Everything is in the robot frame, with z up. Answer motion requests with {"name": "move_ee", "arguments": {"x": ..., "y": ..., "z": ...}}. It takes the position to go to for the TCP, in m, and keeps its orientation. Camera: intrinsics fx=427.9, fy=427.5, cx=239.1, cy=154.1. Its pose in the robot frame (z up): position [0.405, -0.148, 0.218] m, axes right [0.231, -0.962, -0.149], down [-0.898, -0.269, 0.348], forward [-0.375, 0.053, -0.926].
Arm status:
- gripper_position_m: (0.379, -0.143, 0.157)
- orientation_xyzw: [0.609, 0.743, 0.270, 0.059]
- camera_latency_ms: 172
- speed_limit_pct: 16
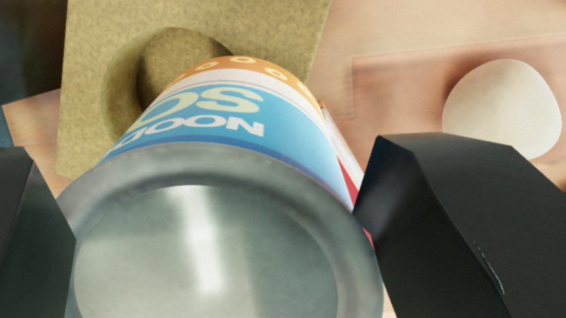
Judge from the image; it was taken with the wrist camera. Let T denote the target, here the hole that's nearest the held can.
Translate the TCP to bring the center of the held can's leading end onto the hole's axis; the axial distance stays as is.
{"name": "move_ee", "arguments": {"x": 0.379, "y": -0.114, "z": 0.157}}
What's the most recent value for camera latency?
172 ms
